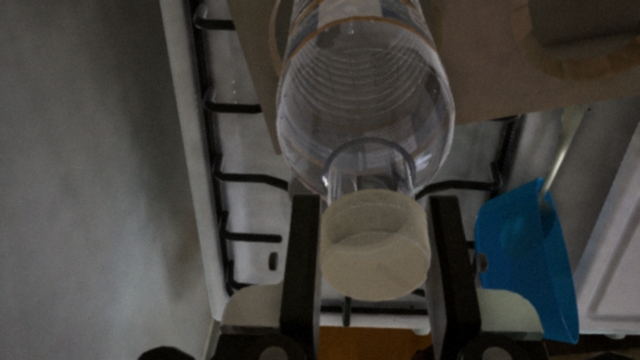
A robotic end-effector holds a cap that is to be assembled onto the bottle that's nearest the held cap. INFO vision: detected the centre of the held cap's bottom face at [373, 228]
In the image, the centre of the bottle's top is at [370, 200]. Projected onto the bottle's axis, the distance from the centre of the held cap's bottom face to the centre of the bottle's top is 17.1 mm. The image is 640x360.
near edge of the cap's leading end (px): [370, 188]
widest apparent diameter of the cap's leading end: 109 px
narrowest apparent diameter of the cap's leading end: 75 px
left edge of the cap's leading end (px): [319, 231]
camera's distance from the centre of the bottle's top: 15.3 cm
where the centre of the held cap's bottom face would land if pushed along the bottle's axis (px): [370, 188]
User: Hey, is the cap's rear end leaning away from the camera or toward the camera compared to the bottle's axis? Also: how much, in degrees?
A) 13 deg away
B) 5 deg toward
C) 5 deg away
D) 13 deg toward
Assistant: C
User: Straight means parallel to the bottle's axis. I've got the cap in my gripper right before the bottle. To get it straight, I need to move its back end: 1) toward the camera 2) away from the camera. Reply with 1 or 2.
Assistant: 1
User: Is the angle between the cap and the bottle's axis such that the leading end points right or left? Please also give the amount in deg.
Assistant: right, 1 deg
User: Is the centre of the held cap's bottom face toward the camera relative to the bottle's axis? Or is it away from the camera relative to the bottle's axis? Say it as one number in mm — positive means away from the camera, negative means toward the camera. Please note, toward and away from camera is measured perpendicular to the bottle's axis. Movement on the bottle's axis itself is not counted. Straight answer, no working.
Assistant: -4.1
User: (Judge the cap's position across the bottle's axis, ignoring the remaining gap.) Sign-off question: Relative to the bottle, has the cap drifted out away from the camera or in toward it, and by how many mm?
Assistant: In toward the camera, 4.1 mm
